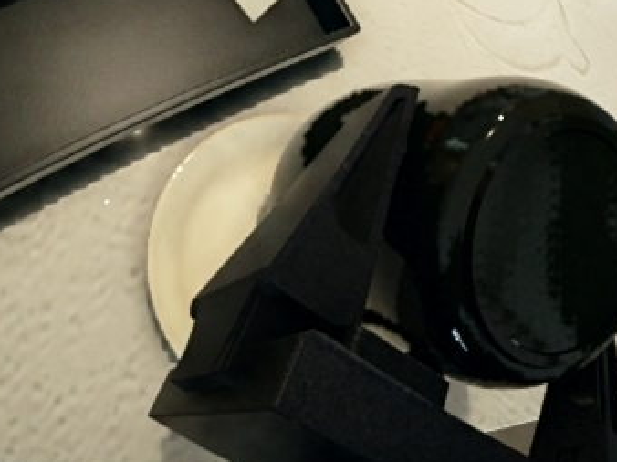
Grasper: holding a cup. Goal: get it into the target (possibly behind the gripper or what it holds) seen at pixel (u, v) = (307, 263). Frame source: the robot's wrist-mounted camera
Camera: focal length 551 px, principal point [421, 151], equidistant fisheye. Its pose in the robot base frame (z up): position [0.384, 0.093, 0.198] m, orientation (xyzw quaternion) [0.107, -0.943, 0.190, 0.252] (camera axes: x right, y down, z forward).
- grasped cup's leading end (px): [387, 209]
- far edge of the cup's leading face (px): [483, 172]
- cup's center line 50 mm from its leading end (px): [466, 224]
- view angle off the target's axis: 21°
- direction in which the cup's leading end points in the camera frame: [-0.50, 0.00, 0.87]
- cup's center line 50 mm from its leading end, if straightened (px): [469, 171]
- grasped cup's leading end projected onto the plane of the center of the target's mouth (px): [366, 219]
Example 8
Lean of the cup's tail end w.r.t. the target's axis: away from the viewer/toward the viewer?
toward
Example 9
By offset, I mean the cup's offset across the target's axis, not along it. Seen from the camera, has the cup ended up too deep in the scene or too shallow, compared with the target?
Too deep
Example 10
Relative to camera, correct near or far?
Near
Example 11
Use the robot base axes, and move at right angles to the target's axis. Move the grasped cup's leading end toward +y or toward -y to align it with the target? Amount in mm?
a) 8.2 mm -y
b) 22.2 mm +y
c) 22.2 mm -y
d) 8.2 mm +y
b
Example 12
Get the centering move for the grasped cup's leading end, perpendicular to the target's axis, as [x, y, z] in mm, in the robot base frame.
[20.5, 22.2, 0.0]
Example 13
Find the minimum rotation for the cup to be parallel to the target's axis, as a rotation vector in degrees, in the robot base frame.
[18, 2, 0]
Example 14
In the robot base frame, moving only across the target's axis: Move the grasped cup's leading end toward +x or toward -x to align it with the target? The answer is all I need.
+x
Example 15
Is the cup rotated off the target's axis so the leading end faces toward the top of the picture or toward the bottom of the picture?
up
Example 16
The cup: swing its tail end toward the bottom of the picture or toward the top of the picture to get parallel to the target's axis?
up
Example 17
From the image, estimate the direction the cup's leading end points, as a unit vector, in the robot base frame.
[0.04, -0.30, -0.95]
